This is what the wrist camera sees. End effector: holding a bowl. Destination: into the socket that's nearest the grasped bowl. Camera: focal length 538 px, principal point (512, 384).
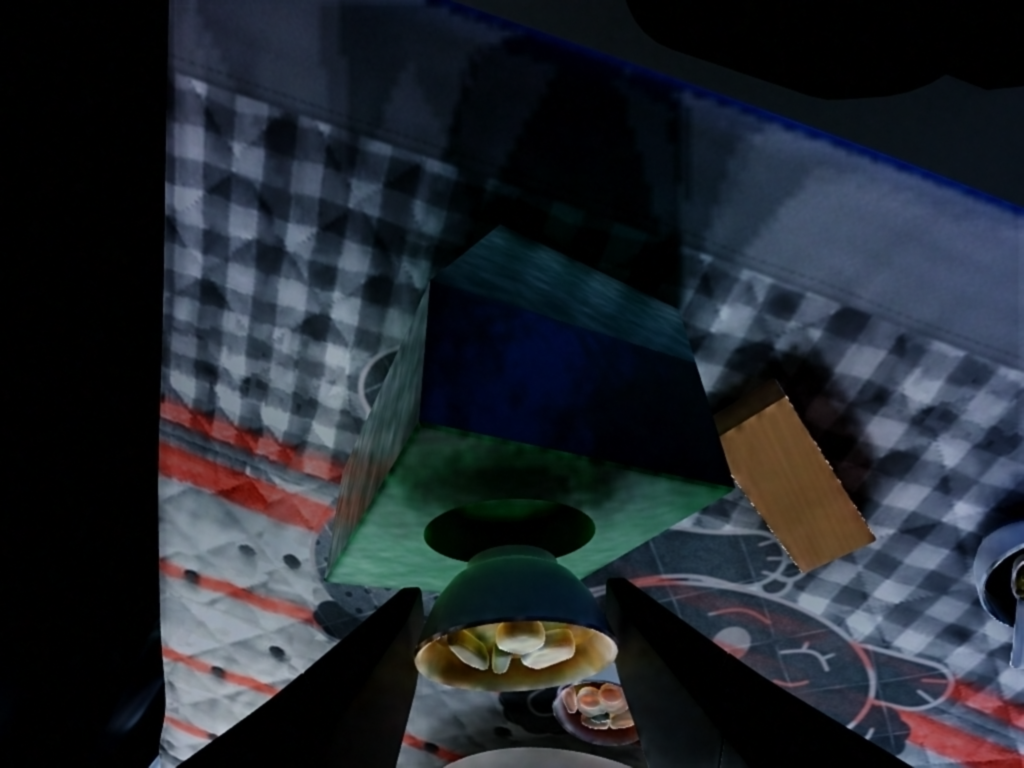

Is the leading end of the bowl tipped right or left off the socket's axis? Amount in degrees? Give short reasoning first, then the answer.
Leading end at (512, 567)
20 mm back along its center line: (516, 659)
If it were straight, that would be at (515, 662)
The difference has a component of 1.1 px right
At about 4.82 px/mm, that's 1.1 / 4.82 = 0.2 mm
Its back end leans asin(0.2 / 20) = 1° that way, so its leading end points left
Final answer: left, 1°

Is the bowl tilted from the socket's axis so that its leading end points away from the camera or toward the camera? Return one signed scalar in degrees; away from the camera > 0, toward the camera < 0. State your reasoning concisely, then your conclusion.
If it were straight, the bowl would be seen about 72° from end-on
It's seen about 64° from end-on
Its back end leans 72 - 64 = 8° toward the camera, so its leading end points away from the camera
Final answer: 8

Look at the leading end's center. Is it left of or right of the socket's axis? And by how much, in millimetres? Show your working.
Leading end at (512, 567), socket at (509, 536)
Gap along the axis ≈ 7.3 mm
Pushed straight in, it lands at (510, 536)
Its miss has a component of 1.1 px right
Scale that way ≈ 4.17 px/mm
Offset = 1.1 / 4.17 = 0.3 mm
Final answer: right, 0.3 mm

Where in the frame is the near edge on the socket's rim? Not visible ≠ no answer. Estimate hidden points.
(508, 499)

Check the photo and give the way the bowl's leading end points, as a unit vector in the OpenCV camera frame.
[-0.05, -0.71, 0.70]

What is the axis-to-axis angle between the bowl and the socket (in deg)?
8°
